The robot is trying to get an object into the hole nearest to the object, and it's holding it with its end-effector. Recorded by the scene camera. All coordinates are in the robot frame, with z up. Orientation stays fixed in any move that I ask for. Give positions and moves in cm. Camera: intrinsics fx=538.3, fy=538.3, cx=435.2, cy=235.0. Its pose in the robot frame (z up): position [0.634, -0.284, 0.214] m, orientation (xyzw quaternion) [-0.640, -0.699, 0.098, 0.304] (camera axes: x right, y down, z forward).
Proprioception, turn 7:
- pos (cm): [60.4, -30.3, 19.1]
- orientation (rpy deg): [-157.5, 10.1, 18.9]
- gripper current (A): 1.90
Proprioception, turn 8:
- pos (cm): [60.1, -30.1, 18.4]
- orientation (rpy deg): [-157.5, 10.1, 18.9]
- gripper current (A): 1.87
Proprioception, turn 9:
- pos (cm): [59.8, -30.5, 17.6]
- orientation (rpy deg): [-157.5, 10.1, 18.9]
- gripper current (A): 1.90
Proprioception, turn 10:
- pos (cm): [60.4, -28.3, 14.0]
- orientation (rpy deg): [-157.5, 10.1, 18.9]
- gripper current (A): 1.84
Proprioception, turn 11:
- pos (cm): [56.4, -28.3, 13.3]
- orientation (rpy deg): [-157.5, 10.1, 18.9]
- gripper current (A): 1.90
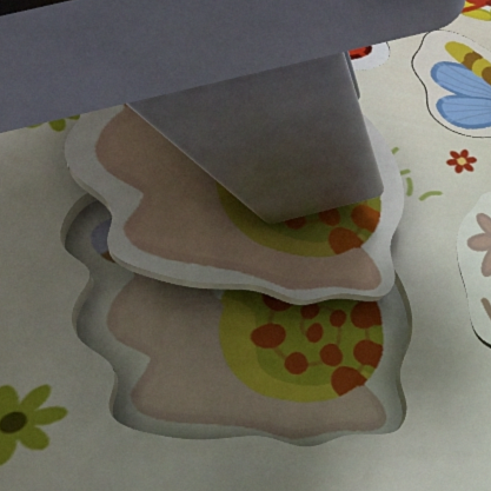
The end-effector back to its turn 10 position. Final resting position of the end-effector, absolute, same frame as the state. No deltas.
[60.4, -28.3, 14.0]

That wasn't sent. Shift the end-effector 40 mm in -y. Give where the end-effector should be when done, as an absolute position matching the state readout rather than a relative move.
[56.4, -32.3, 13.3]

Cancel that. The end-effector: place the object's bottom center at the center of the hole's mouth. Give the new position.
[58.7, -27.8, 12.0]
